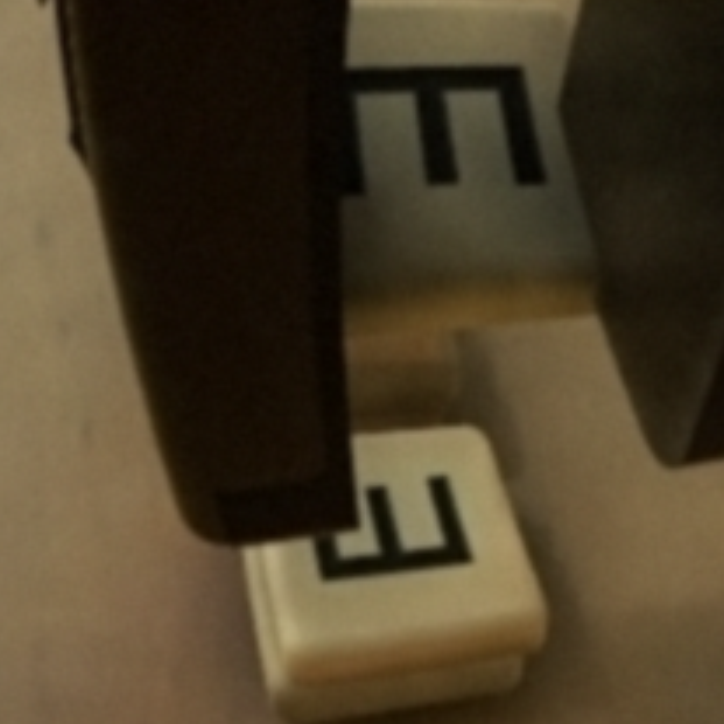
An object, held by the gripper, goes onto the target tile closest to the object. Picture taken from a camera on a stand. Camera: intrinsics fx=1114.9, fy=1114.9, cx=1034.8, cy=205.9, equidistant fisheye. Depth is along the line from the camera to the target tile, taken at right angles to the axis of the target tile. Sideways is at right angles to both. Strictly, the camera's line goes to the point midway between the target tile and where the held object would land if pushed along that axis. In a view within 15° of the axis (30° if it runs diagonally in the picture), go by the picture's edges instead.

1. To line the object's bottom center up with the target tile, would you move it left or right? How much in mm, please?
0.2 mm left
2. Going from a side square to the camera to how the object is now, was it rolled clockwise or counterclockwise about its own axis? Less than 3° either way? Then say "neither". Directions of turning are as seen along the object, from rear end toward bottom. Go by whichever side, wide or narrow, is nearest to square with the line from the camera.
Counterclockwise
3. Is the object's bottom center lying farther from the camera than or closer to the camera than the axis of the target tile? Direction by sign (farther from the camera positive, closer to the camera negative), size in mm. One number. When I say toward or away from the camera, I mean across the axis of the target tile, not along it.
+0.3
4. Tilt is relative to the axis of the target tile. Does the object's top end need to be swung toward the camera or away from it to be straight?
The top end needs to be swung away from the camera.
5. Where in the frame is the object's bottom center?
[420, 177]
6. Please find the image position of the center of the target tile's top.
[391, 527]
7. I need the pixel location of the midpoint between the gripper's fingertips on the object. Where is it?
[453, 316]
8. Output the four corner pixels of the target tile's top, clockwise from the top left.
[247, 436], [484, 417], [557, 618], [284, 659]
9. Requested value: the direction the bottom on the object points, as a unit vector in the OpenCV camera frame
[-0.50, 0.57, 0.65]
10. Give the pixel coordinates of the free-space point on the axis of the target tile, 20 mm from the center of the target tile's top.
[402, 312]
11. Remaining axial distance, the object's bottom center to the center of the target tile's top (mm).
29.4 mm
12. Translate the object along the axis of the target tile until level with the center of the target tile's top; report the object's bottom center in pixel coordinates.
[394, 523]
